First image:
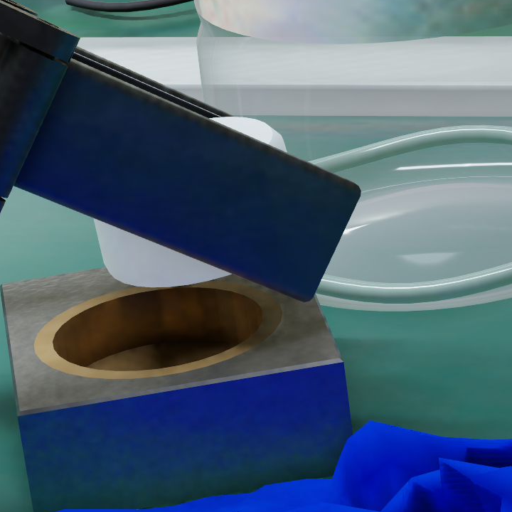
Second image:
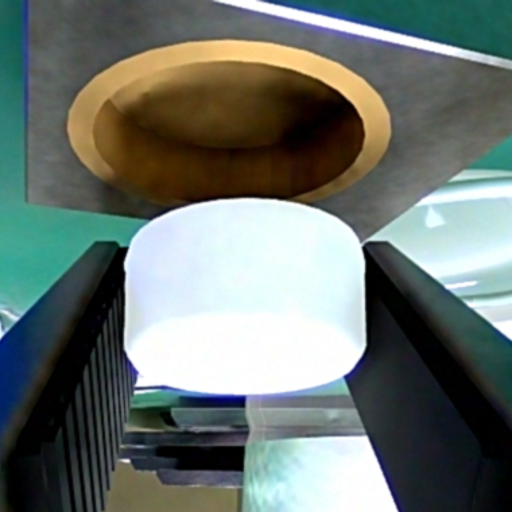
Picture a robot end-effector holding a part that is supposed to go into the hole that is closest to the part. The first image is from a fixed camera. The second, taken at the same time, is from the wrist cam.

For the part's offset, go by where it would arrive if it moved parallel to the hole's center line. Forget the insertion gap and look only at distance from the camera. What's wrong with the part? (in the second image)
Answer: Too far from the camera.

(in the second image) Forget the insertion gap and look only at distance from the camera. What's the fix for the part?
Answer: Move it toward the camera.
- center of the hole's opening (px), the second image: (227, 147)
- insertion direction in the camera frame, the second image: [0.03, -0.99, 0.15]
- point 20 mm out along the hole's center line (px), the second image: (224, 287)
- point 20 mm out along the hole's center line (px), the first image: (141, 220)
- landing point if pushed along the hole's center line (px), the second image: (244, 187)
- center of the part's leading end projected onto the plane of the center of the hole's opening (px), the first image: (214, 305)
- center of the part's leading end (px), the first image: (205, 243)
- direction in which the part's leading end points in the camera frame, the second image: [0.01, -0.97, 0.26]
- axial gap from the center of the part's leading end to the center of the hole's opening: 12 mm
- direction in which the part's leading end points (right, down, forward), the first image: [0.23, 0.90, 0.36]

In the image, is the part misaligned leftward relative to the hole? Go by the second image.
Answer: No

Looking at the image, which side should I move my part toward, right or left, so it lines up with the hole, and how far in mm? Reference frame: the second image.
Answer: Left, 3 mm
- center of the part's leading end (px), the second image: (243, 260)
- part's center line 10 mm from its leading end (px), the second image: (243, 321)

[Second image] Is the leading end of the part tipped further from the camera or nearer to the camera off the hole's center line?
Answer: further

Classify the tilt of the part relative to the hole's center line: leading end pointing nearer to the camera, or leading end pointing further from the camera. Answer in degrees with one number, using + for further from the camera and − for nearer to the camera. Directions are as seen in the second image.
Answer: +6

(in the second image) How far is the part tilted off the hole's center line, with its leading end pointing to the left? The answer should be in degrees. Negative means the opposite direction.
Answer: +1
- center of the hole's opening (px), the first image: (158, 328)
